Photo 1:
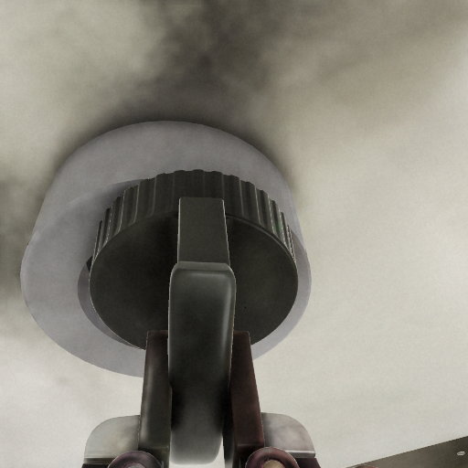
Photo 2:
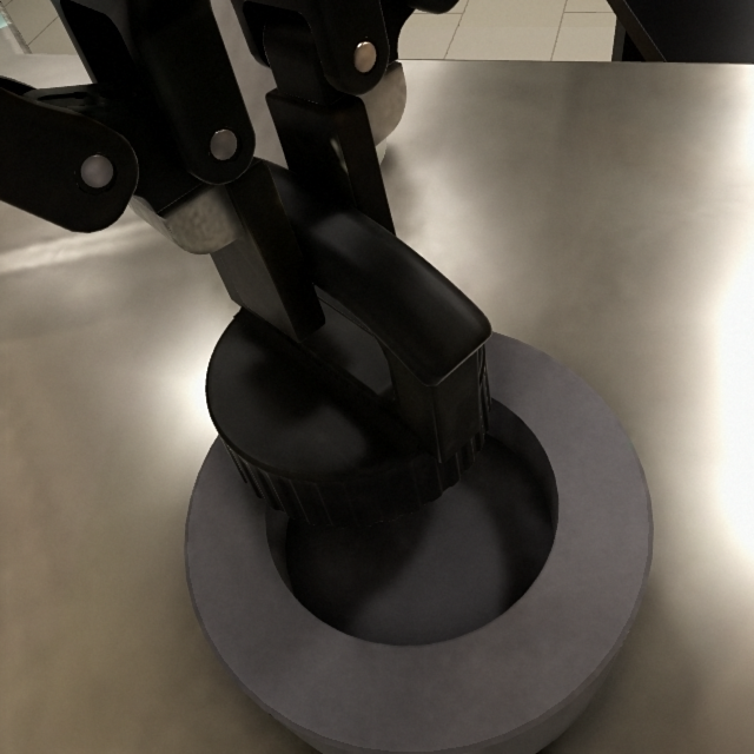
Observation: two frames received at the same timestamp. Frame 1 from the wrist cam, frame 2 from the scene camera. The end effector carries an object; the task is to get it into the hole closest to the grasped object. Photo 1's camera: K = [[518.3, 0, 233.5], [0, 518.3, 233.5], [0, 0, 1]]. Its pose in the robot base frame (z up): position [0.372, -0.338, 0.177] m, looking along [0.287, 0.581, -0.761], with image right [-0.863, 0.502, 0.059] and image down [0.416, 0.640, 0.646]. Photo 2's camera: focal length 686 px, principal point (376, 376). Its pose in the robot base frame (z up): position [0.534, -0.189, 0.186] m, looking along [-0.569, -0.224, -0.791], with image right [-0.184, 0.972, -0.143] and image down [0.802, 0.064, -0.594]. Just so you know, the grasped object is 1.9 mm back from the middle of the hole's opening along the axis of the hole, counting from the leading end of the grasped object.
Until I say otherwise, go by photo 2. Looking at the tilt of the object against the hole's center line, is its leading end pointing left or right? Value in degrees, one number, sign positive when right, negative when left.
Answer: 0
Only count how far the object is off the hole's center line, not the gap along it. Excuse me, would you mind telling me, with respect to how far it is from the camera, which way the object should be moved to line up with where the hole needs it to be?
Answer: Nearer the camera
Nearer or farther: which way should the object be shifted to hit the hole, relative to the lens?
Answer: Nearer
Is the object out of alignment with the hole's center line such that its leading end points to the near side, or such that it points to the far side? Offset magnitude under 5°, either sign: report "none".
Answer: none
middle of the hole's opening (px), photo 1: (169, 297)
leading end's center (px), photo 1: (194, 250)
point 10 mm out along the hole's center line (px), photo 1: (168, 317)
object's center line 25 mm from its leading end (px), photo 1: (195, 302)
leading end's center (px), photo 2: (358, 409)
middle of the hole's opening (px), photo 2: (408, 496)
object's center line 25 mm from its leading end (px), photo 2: (340, 347)
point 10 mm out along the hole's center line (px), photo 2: (403, 476)
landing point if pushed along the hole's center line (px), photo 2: (359, 413)
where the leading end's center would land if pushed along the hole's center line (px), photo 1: (194, 247)
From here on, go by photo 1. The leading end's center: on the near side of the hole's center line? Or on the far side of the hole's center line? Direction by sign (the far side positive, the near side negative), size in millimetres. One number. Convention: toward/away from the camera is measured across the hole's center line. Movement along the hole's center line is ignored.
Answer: -26.7
